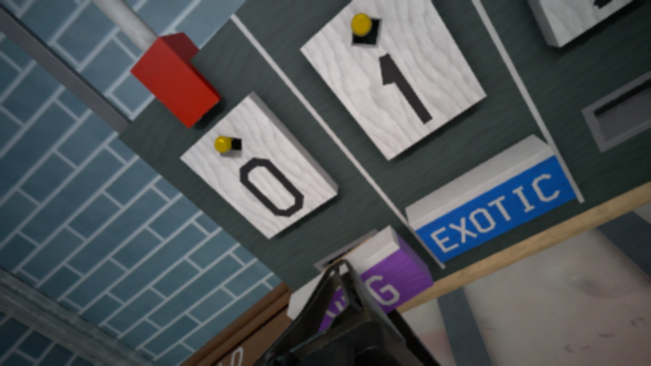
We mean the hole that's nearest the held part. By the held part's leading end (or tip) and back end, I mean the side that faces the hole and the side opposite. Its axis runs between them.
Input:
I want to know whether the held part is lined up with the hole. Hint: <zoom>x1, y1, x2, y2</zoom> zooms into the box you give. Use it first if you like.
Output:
<zoom>280, 200, 410, 330</zoom>
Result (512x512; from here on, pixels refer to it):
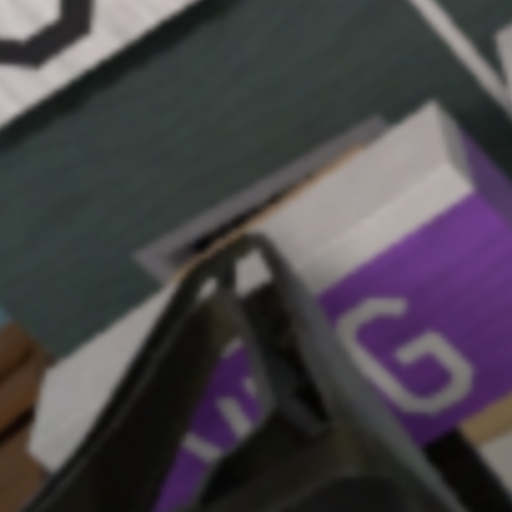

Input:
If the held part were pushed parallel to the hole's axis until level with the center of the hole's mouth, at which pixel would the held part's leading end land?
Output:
x=299, y=225

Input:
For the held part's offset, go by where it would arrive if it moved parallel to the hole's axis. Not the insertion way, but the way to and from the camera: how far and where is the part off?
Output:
3 mm too close to the camera

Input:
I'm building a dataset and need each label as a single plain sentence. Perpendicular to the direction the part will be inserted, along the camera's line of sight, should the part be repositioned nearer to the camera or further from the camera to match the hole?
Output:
It should be repositioned further from the camera.

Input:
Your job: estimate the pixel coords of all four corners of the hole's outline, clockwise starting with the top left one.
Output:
x=163, y=258, x=371, y=141, x=444, y=221, x=238, y=328

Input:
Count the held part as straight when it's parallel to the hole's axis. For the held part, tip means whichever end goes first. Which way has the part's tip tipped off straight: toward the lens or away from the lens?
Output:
Away from the lens, by 7°.

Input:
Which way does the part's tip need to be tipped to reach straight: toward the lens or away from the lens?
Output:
Toward the lens, by 7°.

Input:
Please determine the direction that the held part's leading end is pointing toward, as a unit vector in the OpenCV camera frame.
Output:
[0.06, -0.38, 0.92]

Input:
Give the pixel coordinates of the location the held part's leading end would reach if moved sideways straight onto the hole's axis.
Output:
x=301, y=251

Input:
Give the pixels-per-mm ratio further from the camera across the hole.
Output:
4.5

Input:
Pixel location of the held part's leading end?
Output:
x=300, y=236

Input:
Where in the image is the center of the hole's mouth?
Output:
x=301, y=240

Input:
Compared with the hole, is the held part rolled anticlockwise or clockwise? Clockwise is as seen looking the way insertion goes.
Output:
Anticlockwise

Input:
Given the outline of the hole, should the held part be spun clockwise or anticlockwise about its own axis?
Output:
Clockwise
